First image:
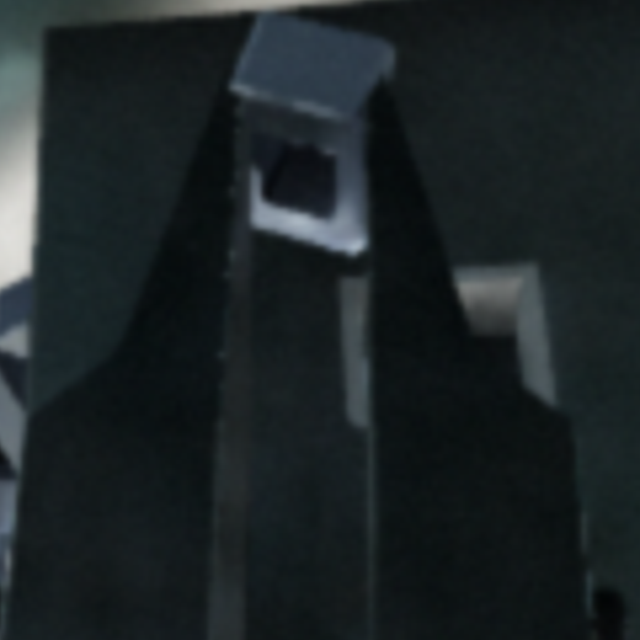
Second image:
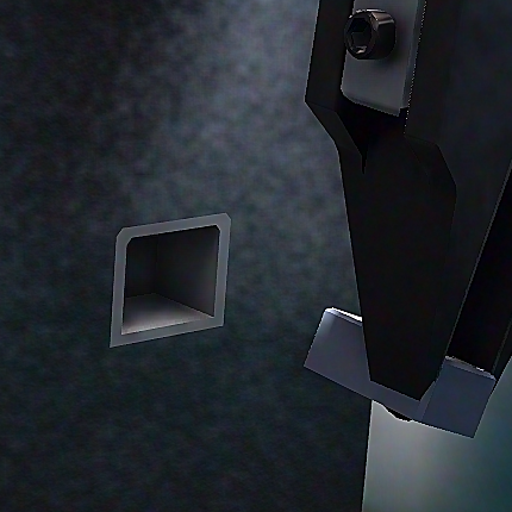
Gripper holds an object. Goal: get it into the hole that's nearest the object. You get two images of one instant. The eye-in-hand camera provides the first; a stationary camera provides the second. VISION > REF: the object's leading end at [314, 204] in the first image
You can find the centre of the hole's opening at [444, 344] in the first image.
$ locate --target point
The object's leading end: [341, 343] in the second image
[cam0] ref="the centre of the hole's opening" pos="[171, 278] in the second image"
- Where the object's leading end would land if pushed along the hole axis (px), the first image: [330, 310]
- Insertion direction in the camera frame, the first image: [0.10, 0.55, 0.83]
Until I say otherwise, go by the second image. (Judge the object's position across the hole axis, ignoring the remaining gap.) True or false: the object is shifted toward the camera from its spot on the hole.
False
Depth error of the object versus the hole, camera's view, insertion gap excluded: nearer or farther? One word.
farther
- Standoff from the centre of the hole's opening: 20 mm
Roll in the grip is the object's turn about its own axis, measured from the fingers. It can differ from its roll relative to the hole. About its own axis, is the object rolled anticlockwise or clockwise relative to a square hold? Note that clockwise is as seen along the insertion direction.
Clockwise
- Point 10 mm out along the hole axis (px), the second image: [225, 300]
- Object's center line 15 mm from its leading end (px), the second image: [430, 385]
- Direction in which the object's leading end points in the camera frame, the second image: [-0.52, -0.24, 0.82]
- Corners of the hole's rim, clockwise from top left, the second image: [127, 238], [220, 224], [213, 317], [121, 334]
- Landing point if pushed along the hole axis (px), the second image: [230, 300]
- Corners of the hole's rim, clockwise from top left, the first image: [358, 290], [520, 278], [536, 400], [366, 412]
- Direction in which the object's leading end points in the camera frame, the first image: [0.04, 0.57, 0.82]
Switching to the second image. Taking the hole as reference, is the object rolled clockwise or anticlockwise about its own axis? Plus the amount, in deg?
Clockwise, 21 degrees
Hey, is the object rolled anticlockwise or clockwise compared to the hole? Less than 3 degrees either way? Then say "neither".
Clockwise
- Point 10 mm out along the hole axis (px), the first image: [443, 293]
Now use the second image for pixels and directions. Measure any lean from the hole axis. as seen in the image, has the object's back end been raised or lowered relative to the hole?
it's been lowered.
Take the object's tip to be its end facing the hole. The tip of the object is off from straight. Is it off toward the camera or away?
away
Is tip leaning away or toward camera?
away
